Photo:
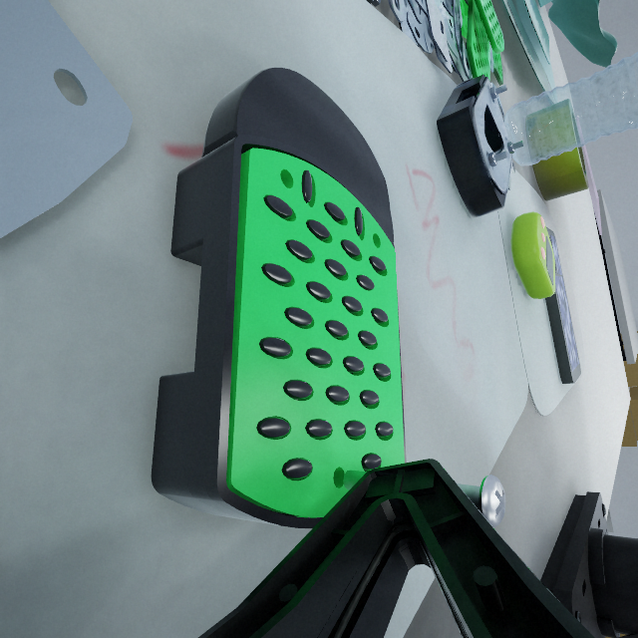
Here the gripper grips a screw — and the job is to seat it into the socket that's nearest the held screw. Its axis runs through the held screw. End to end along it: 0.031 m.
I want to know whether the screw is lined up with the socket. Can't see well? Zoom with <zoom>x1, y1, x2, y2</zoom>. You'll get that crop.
<zoom>300, 430, 400, 530</zoom>
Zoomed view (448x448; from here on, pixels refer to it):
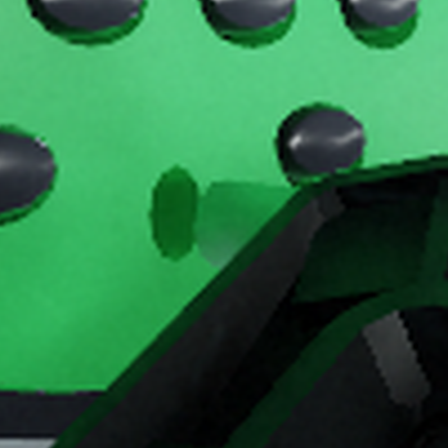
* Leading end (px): [221, 222]
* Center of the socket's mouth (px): [176, 213]
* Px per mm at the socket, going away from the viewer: 12.0
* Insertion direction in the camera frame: [-0.79, 0.16, 0.59]
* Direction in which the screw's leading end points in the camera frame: [-0.73, 0.13, 0.67]
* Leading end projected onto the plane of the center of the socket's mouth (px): [149, 218]
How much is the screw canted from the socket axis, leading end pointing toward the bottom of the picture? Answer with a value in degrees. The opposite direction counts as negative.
-3.3
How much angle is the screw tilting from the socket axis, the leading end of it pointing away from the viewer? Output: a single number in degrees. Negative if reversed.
4.9
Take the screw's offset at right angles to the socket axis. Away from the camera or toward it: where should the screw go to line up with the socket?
Away from it
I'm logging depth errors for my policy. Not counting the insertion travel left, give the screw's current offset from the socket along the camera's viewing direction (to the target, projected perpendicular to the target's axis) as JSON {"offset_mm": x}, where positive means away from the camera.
{"offset_mm": -2.1}
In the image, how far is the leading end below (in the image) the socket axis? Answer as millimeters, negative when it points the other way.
0.3
